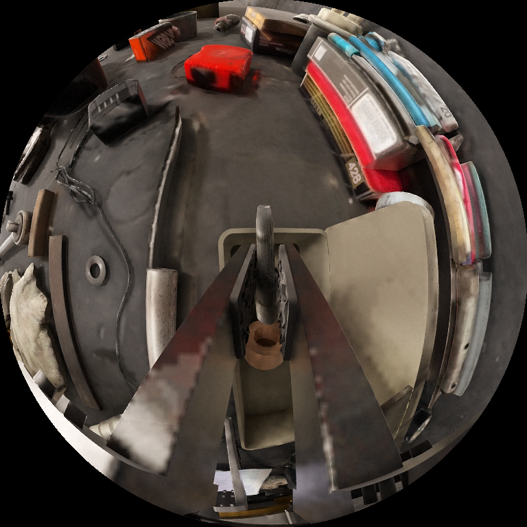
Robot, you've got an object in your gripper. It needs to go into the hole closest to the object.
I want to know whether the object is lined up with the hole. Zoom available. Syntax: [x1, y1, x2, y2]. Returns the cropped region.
[160, 240, 320, 400]
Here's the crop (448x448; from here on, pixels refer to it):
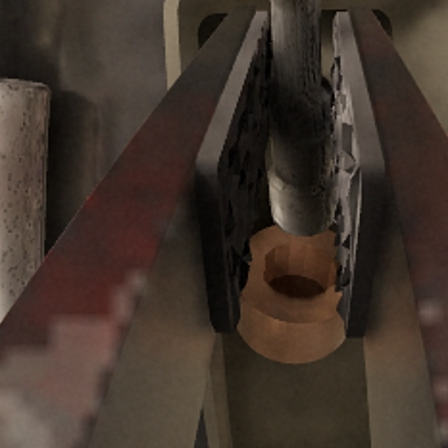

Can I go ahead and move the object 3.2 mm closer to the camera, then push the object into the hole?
No. Tilt the object's rear end 5.0° right and 6.8° farther from the camera, pivoting on its leading end. Then make that move, and push it straight in.
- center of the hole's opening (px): (298, 269)
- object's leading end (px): (303, 213)
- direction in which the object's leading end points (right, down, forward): [0.04, 0.80, 0.60]
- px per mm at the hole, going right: 4.3
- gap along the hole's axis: 16.0 mm
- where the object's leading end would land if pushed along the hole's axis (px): (298, 258)
